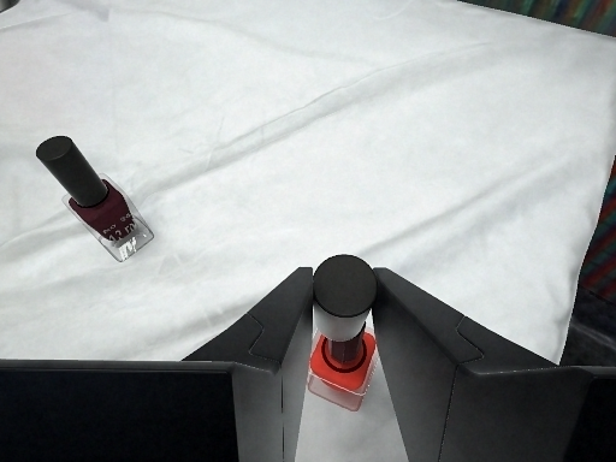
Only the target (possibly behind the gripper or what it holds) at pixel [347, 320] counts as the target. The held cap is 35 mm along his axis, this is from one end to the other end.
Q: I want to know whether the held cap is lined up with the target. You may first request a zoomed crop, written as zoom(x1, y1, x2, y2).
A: zoom(250, 210, 410, 370)
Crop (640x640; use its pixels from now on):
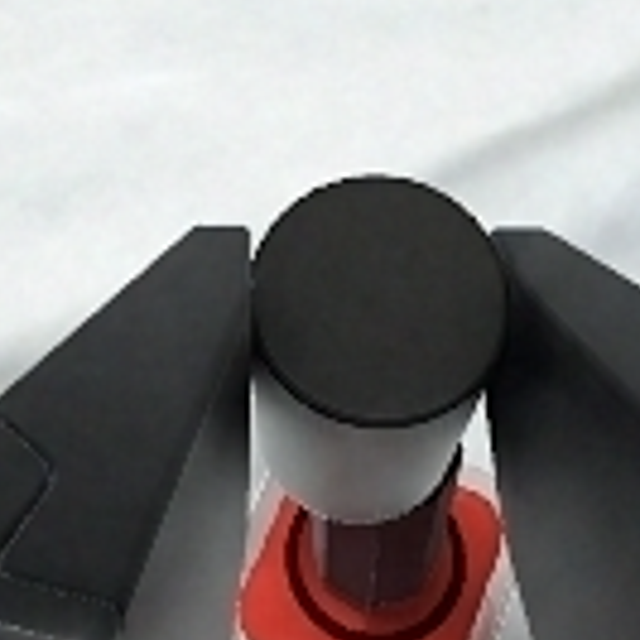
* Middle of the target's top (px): [387, 441]
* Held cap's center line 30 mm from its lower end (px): [374, 315]
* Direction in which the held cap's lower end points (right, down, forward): [0.03, 0.43, 0.90]
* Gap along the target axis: 1.4 mm
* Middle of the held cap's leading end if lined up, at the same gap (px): [388, 435]
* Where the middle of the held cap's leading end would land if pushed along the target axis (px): [355, 427]
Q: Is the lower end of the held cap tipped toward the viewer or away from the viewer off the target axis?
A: Away
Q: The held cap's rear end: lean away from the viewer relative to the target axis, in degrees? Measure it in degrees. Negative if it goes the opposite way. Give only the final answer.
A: -8
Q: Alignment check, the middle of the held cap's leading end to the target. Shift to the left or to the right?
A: Right
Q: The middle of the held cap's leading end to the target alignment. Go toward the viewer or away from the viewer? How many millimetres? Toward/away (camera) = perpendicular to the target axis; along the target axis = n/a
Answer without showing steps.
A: Toward, 0.9 mm
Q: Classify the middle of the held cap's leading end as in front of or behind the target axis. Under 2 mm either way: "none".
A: none
